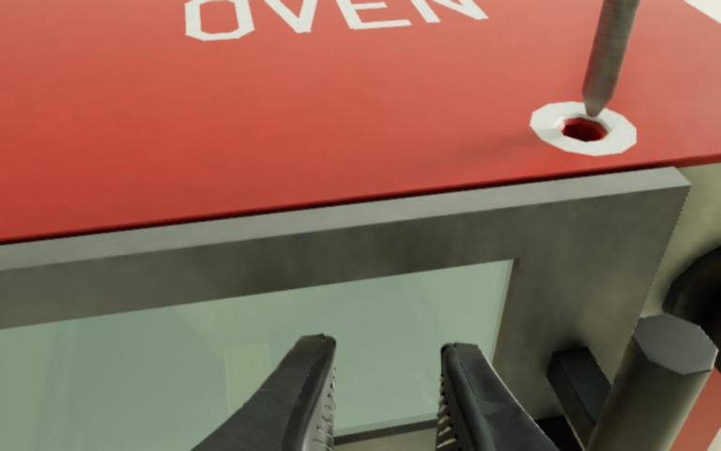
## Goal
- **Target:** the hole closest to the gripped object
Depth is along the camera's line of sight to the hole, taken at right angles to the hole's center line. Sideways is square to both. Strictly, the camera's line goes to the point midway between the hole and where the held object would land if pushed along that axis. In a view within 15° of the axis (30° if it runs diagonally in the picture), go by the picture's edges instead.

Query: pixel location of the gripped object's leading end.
(591, 115)
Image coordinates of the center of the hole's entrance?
(582, 127)
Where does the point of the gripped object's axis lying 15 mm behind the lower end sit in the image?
(610, 41)
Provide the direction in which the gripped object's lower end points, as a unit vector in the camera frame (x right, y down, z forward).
[-0.02, 0.79, 0.61]
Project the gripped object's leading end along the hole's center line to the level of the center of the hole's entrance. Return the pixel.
(589, 125)
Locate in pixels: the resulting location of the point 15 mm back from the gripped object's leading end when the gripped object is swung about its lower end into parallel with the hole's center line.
(610, 42)
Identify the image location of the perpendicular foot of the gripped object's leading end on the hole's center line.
(585, 117)
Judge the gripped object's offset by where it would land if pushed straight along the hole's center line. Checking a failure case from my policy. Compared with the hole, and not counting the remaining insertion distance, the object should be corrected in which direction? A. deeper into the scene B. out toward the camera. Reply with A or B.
B
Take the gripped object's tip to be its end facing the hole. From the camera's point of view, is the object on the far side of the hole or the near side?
The far side
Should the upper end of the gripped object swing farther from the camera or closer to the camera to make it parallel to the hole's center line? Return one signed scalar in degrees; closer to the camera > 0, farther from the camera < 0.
2
